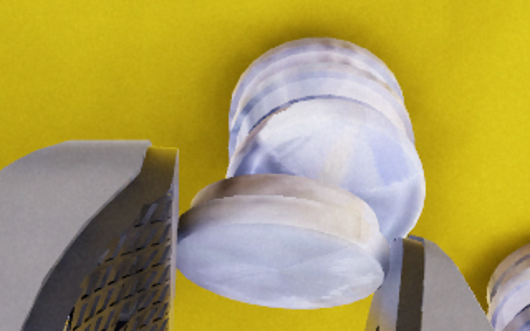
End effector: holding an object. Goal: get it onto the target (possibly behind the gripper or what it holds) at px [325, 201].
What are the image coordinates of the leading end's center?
x=284, y=221

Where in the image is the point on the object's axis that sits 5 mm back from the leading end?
x=279, y=259

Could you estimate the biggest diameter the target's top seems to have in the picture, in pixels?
202 px

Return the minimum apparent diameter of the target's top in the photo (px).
159 px

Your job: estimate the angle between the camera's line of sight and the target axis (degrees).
38 deg

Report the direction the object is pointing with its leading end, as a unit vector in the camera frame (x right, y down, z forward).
[0.08, -0.85, 0.53]

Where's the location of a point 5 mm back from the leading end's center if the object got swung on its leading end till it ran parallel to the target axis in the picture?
x=283, y=248

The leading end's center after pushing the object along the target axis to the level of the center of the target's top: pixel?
x=284, y=196

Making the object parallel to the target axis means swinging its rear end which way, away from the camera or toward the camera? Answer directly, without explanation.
Toward

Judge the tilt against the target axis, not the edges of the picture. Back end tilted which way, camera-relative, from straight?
Away from the camera.

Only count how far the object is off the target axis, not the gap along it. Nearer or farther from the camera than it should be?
nearer
